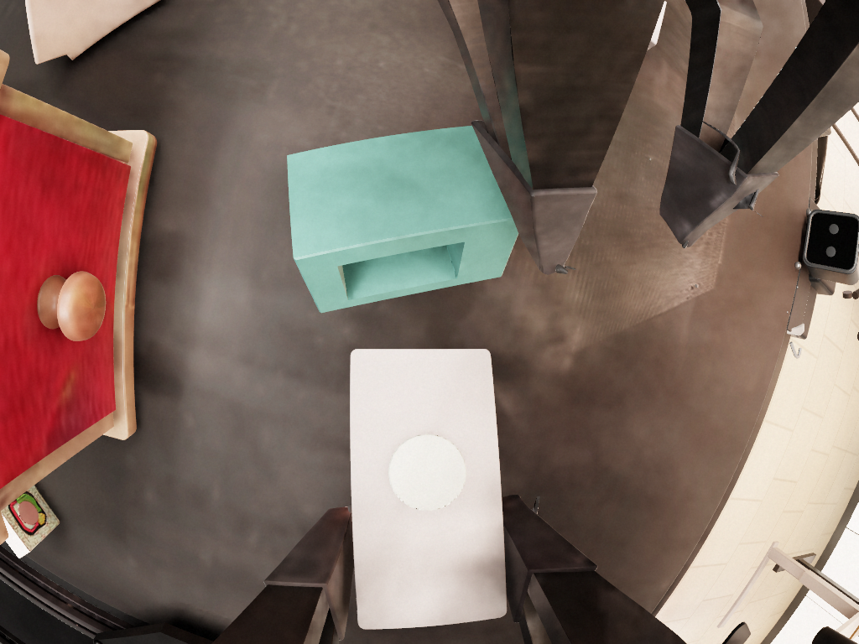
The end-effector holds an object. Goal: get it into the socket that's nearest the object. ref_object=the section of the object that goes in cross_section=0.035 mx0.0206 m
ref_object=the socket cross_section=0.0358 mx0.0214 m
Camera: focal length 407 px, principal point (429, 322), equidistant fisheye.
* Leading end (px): (417, 360)
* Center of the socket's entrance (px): (402, 272)
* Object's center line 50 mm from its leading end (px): (425, 548)
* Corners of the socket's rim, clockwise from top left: (337, 266), (464, 241), (457, 278), (348, 300)
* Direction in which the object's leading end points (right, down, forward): [-0.04, -0.93, 0.36]
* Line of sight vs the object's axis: 74°
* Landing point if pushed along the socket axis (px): (396, 273)
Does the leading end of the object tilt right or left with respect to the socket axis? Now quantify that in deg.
Right, 11°
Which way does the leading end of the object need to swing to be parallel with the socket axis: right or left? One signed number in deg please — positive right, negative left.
-11
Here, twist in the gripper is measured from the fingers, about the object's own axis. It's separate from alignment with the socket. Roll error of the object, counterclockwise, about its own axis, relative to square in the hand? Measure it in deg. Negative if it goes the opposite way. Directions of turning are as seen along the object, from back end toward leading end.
-7
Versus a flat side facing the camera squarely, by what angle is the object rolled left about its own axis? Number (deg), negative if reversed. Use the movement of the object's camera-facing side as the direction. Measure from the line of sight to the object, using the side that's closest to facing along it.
-7
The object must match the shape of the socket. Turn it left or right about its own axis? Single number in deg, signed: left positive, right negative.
5
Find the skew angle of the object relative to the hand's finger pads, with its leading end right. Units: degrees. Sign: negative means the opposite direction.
0
